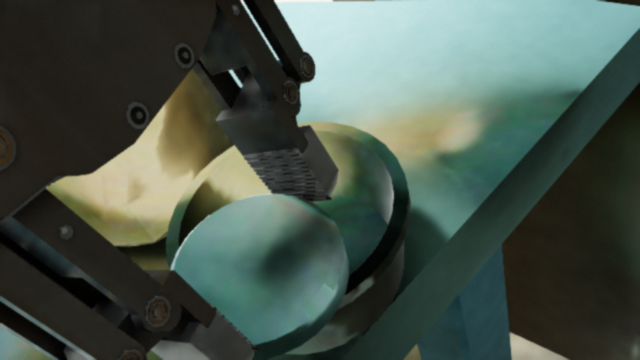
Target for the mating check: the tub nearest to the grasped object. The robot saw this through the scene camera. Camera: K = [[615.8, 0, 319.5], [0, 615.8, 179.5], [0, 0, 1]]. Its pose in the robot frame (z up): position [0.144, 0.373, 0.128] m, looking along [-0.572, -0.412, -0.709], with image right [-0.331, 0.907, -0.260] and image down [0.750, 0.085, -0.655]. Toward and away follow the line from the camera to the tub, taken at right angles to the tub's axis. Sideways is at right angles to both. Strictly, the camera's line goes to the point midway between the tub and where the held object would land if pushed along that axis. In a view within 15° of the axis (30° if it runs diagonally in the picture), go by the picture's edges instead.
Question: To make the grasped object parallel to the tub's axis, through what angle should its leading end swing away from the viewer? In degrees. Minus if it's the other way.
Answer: -1

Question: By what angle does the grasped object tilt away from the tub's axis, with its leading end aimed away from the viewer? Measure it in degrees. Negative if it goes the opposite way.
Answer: 1

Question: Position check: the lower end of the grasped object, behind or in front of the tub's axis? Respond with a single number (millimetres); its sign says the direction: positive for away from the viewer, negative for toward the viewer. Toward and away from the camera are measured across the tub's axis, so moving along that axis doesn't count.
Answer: -23.4

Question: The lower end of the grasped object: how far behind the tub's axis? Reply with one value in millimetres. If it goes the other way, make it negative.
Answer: -23.4

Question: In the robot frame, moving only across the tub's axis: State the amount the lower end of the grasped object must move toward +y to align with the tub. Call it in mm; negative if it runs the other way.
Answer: -7.0

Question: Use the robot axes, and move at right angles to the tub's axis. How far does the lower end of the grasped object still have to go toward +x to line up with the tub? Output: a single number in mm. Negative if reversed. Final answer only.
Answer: -26.1

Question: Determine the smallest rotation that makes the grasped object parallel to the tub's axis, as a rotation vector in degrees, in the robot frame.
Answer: [3, 1, 0]

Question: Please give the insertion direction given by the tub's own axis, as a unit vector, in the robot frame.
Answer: [0.00, 0.00, -1.00]

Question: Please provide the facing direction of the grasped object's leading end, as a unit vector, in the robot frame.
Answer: [0.02, -0.05, -1.00]

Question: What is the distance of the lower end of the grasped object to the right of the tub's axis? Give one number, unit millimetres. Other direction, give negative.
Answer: -13.5

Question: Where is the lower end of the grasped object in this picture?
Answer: x=264, y=282

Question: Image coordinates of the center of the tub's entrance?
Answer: x=282, y=209

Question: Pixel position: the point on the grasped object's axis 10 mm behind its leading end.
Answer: x=253, y=260

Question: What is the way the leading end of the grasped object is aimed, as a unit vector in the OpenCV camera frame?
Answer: [0.21, 0.66, 0.72]

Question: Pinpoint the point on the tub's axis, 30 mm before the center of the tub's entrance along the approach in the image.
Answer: x=246, y=135

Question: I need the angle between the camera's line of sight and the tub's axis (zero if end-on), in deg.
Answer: 44

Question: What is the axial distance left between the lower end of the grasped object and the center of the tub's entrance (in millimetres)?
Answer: 4.1

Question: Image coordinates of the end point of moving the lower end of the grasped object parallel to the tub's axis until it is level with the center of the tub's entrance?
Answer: x=269, y=291

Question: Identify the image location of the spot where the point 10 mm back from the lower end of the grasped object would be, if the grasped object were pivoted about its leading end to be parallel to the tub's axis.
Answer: x=251, y=260
